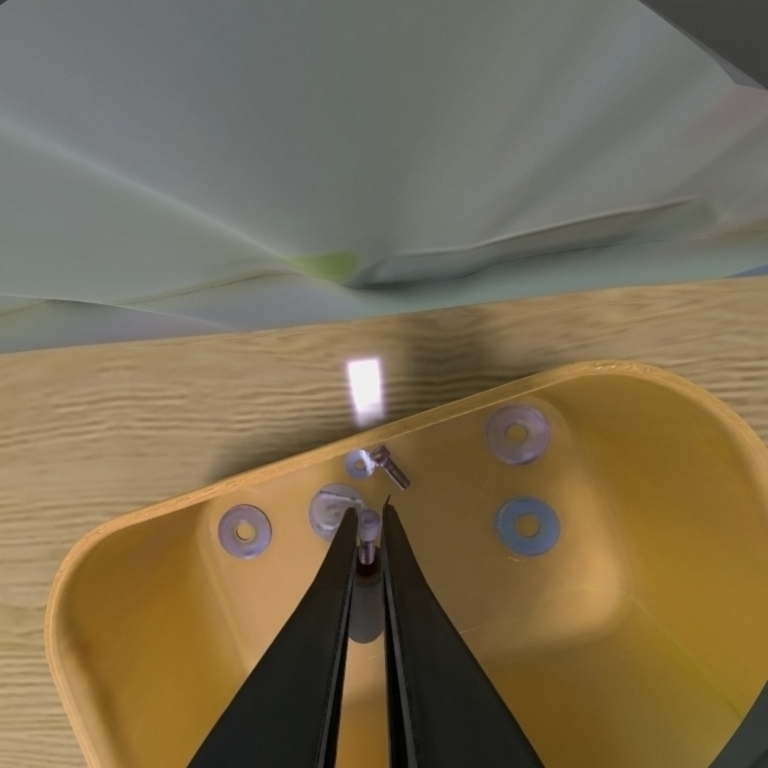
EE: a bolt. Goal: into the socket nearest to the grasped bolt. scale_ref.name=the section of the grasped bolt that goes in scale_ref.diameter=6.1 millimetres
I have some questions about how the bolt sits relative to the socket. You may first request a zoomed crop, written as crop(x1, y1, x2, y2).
crop(290, 500, 410, 620)
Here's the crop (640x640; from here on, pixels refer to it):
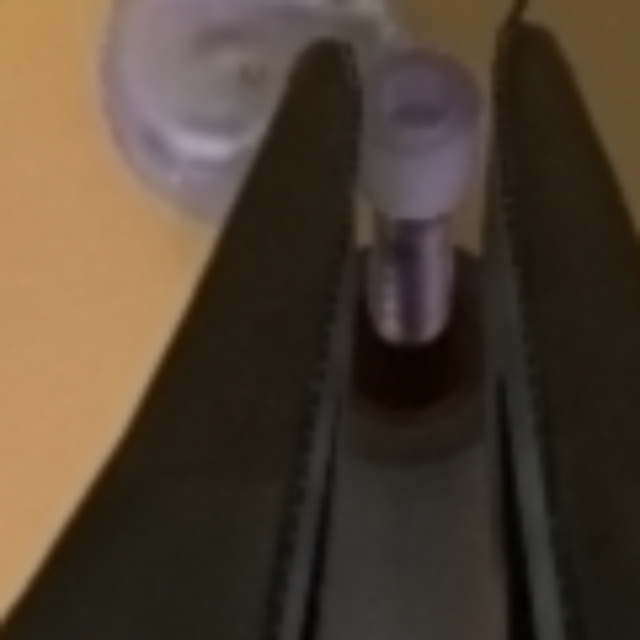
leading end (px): (409, 307)
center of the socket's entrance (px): (407, 342)
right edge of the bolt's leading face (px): (449, 307)
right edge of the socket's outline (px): (477, 342)
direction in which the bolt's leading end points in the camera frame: [-0.05, 0.93, 0.36]

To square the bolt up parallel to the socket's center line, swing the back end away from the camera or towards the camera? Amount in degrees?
8° away
